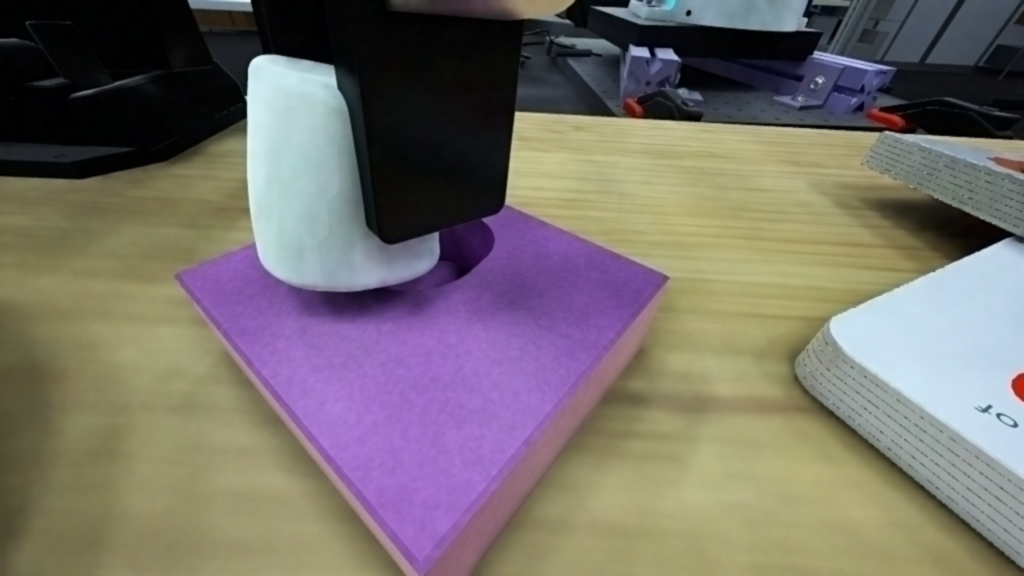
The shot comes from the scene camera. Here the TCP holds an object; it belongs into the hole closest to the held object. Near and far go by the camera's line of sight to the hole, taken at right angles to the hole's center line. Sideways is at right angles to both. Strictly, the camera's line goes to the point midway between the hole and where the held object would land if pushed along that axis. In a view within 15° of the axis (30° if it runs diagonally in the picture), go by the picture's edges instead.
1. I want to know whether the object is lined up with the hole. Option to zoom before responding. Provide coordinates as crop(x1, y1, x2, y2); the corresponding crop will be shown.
crop(50, 10, 570, 530)
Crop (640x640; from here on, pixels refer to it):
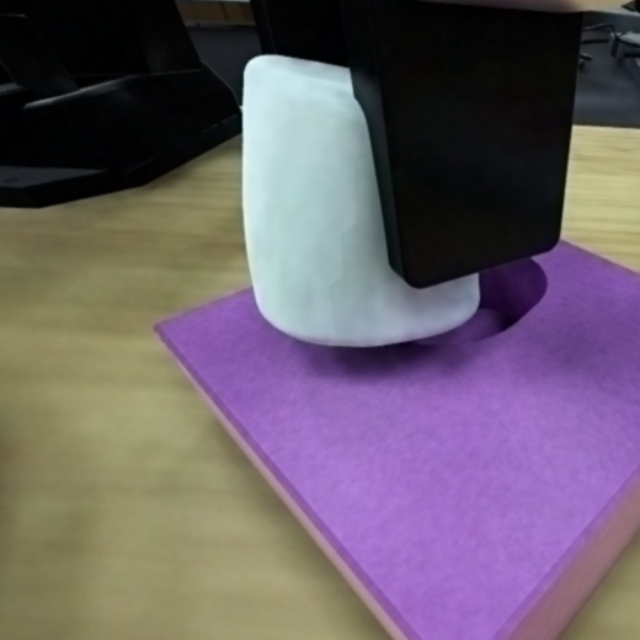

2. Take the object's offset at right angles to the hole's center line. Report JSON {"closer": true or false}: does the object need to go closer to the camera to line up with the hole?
{"closer": false}

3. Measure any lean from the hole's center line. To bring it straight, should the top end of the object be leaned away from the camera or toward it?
Lean it 5 degrees toward the camera.

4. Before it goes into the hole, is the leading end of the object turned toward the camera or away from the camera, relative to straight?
toward

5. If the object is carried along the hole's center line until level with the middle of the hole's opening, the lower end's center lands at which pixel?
[379, 328]

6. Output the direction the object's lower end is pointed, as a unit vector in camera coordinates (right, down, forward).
[-0.24, 0.84, 0.49]

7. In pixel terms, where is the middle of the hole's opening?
[456, 283]

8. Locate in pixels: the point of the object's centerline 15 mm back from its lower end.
[376, 204]

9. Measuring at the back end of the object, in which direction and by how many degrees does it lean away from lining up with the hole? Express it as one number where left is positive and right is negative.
-14°

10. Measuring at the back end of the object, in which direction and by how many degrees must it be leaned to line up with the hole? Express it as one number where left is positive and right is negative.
+14°

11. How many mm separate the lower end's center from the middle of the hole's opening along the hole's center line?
4.2 mm

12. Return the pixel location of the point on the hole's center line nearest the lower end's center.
[453, 262]

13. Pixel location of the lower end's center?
[373, 305]

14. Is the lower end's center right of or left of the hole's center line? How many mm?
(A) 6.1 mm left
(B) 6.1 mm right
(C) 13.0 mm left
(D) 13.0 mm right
C

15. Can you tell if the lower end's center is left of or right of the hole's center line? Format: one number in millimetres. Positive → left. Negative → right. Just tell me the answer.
13.0
